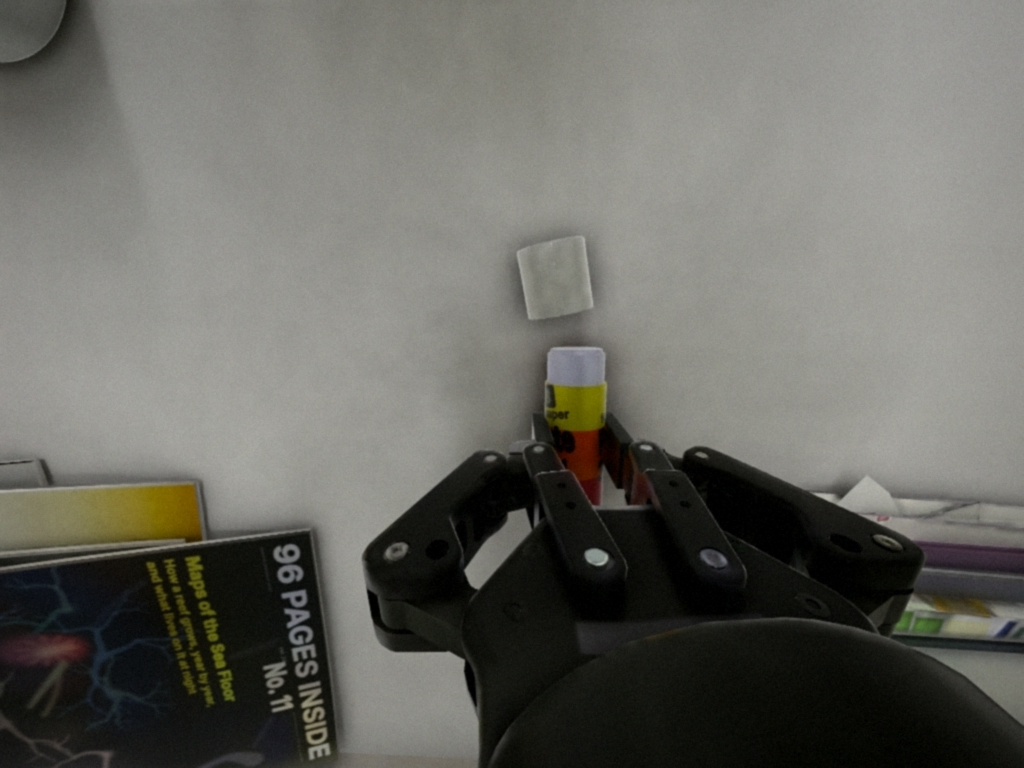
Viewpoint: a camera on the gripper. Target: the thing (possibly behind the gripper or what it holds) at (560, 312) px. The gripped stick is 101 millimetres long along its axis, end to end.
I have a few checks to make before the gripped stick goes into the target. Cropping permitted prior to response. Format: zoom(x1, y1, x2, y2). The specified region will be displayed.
zoom(470, 280, 710, 520)
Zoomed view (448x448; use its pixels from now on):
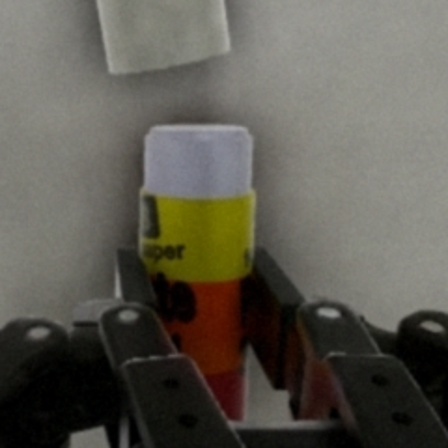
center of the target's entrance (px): (168, 60)
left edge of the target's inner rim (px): (113, 71)
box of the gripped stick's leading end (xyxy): [149, 124, 248, 131]
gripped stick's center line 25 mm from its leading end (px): (195, 223)
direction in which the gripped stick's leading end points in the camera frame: [-0.01, -0.98, -0.18]
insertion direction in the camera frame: [-0.20, -0.94, -0.28]
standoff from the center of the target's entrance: 0.0182 m
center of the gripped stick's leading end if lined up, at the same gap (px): (180, 133)
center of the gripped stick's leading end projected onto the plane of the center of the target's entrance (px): (187, 55)
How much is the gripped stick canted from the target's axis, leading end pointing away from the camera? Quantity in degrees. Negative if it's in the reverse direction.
7
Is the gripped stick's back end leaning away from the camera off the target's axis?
no
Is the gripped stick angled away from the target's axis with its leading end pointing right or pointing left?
right
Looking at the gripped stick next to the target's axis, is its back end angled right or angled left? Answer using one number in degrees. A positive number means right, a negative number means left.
-10
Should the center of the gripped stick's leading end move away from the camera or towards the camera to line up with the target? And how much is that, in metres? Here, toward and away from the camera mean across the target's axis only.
Can't tell exactly from this view: somewhere between 0.0110 m towards and 0.0080 m away. A closer look or another angle would help.
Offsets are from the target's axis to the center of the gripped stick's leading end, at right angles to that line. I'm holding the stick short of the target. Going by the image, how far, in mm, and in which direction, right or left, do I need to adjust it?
4.6 mm, left
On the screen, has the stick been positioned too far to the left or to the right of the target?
It has been positioned too far to the right.
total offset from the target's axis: 0.0057 m
